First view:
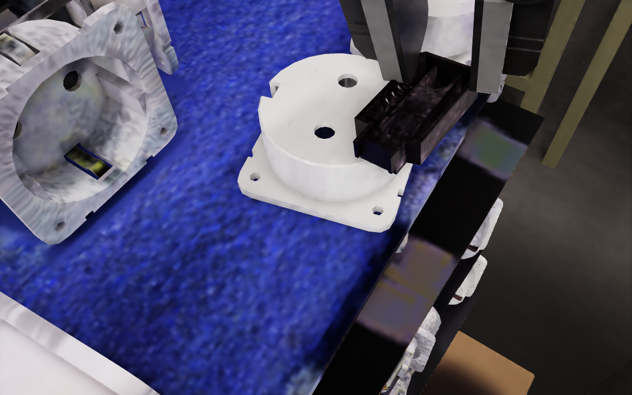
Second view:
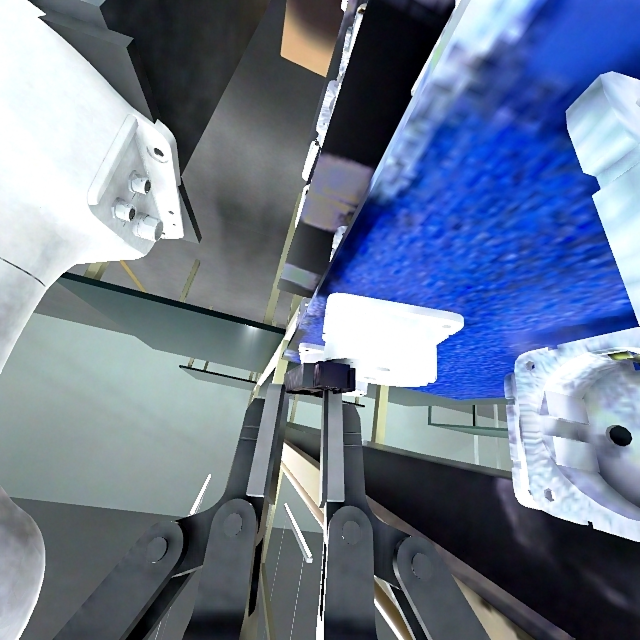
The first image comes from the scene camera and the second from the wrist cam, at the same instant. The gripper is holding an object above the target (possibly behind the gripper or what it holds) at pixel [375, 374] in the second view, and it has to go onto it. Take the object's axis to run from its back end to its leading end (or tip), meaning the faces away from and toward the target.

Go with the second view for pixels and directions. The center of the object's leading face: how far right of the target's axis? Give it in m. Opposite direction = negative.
-0.0209

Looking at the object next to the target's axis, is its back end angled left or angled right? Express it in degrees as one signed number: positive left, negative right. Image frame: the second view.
-7.3

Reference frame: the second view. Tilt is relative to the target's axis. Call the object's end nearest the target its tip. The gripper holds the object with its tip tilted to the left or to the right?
The tip is tilted to the left.

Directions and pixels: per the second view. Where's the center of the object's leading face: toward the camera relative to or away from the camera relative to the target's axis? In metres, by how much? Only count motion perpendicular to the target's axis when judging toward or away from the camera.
toward, 0.0046 m

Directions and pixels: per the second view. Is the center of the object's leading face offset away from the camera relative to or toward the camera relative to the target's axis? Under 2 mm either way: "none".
toward
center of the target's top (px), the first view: x=336, y=104
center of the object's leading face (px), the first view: x=414, y=121
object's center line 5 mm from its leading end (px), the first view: x=414, y=106
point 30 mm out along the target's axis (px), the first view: x=337, y=7
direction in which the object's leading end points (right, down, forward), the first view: [0.14, 0.62, 0.78]
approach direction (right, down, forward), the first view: [0.03, 0.58, 0.82]
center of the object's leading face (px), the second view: x=317, y=370
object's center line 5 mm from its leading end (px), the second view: x=317, y=384
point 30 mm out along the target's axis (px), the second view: x=366, y=464
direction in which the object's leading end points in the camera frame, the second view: [0.05, -0.94, 0.35]
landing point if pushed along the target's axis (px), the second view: x=319, y=362
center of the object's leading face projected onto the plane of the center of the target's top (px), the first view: x=413, y=130

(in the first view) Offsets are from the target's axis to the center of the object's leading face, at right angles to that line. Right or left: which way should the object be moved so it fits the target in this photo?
left

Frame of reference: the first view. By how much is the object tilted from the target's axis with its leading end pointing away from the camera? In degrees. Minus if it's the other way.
-2.5

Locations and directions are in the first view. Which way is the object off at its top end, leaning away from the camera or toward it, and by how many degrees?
Away from the camera, 2.5°
